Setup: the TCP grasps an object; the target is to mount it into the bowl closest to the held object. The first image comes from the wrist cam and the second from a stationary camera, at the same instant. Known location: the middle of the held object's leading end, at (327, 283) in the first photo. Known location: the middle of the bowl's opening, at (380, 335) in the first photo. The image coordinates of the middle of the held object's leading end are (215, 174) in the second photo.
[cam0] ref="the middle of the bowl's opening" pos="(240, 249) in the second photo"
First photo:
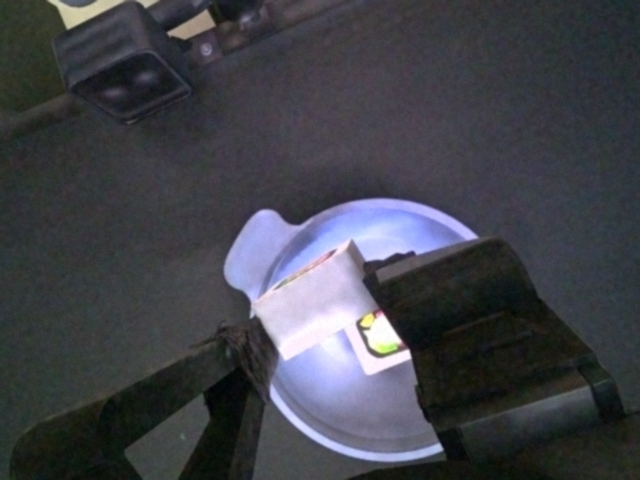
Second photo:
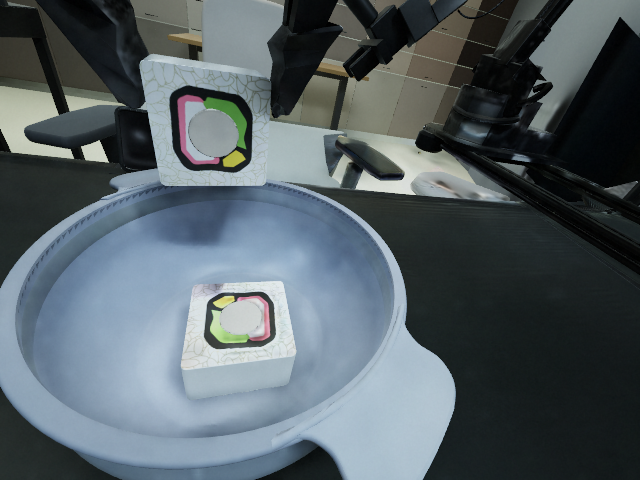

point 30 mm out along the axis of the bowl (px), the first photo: (383, 363)
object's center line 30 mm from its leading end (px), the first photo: (317, 301)
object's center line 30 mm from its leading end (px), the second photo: (210, 91)
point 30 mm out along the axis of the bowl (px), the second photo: (241, 169)
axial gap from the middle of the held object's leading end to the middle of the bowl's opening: 12.6 mm
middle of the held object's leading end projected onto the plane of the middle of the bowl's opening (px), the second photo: (216, 201)
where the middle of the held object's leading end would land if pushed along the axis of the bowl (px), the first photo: (329, 276)
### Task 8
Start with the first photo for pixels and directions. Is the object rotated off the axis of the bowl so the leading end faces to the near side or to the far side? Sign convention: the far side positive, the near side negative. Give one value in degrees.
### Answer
0.7
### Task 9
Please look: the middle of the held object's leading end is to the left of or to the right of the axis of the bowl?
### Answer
left
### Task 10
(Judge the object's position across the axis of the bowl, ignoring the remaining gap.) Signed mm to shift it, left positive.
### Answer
-23.8 mm
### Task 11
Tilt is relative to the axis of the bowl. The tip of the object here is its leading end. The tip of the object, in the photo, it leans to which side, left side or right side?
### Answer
right
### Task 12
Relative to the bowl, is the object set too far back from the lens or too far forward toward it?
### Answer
Too far forward toward the lens, 24.7 mm.
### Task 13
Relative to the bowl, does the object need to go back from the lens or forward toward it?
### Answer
Back from the lens, 24.7 mm.
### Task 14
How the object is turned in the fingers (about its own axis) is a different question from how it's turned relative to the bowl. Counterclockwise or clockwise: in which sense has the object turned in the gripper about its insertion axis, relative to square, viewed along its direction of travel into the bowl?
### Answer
Counterclockwise
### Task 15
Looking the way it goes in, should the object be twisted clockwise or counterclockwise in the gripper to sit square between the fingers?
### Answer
It should be twisted clockwise in the gripper.
